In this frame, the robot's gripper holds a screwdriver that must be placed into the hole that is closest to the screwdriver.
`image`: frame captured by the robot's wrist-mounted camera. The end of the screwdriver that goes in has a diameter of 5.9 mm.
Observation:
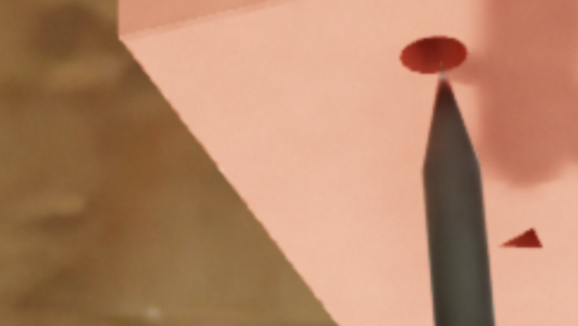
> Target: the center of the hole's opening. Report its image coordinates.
(433, 55)

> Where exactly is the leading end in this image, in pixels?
(441, 59)

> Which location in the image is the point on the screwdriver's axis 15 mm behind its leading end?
(454, 198)

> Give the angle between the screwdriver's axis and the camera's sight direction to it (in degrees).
67

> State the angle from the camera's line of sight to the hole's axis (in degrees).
57

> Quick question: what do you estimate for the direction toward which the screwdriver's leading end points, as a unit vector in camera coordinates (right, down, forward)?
[-0.07, -0.93, 0.35]

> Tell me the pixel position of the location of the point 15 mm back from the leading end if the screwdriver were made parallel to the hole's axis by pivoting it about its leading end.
(455, 187)

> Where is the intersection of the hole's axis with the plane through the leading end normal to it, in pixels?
(434, 58)

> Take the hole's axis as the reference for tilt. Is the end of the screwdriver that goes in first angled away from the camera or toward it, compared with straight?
toward

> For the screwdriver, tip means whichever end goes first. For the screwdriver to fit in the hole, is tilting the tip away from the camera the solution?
Yes

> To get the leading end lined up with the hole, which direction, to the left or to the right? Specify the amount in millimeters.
1 mm left

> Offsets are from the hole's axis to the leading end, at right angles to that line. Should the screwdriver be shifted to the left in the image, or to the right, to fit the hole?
It should be shifted to the left.

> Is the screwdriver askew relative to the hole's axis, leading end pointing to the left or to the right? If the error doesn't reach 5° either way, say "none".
none
